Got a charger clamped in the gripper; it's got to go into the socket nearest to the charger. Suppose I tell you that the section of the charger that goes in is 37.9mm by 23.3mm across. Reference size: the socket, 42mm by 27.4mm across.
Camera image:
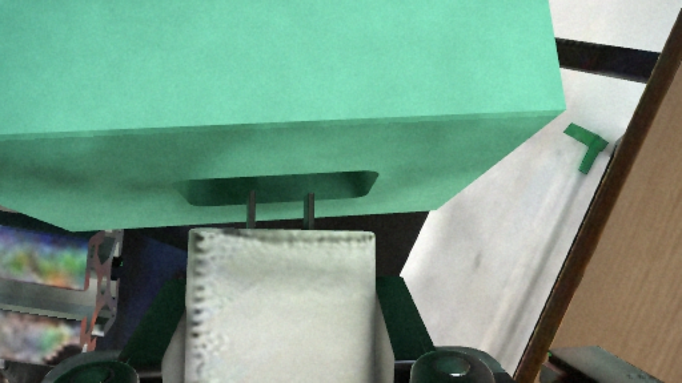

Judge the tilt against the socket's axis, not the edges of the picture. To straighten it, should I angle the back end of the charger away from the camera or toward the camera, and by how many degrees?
Toward the camera, 3 degrees
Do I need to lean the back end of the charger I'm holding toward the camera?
Yes.
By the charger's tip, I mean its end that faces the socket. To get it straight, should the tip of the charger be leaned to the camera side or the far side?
Lean it 3° to the far side.
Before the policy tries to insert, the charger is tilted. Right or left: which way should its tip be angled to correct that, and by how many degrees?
Left, 4 degrees
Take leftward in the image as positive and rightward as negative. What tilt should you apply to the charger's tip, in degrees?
4°
